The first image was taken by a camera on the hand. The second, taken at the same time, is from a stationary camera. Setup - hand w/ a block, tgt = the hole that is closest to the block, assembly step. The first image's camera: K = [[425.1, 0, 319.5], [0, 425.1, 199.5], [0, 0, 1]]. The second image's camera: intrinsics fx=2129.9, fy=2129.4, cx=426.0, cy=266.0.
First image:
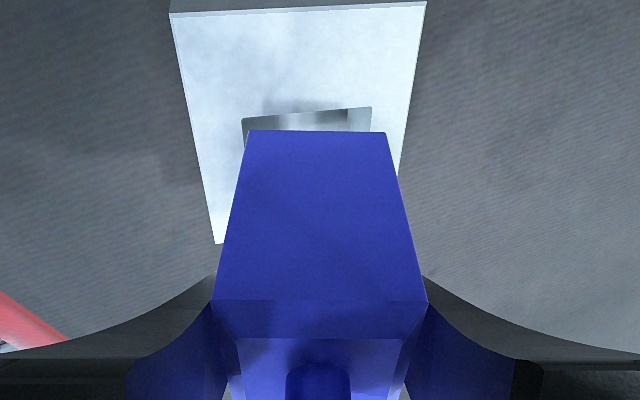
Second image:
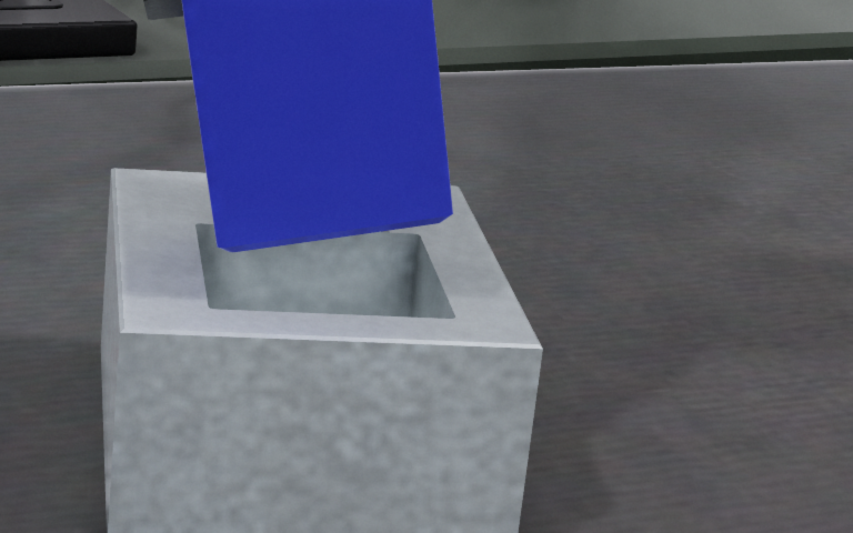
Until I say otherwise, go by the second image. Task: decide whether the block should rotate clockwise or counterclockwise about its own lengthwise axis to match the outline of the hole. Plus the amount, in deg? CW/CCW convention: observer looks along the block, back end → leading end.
0.6 deg counterclockwise
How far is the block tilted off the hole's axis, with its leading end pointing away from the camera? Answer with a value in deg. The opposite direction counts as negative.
+1.6
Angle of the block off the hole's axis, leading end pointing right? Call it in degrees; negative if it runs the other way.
+11.6
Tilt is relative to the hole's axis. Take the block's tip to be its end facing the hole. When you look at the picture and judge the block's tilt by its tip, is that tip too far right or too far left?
The tip is too far right.
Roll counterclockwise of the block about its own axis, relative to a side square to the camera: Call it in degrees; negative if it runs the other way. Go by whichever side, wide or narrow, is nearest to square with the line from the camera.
+3.3
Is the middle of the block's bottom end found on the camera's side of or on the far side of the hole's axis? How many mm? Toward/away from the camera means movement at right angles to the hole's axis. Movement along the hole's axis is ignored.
2.5 mm to the far side
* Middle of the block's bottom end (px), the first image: [316, 182]
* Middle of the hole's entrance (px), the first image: [308, 166]
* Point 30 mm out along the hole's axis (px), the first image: [325, 217]
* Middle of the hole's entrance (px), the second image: [320, 269]
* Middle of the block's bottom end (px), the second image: [325, 202]
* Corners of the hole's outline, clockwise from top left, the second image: [195, 223], [419, 234], [456, 319], [208, 308]
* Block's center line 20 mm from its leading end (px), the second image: [314, 107]
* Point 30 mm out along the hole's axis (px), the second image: [333, 127]
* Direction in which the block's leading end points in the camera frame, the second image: [0.10, 0.92, 0.37]
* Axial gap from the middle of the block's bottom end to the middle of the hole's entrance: 13.5 mm
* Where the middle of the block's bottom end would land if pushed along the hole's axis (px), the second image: [319, 264]
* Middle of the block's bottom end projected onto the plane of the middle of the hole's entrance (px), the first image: [308, 161]
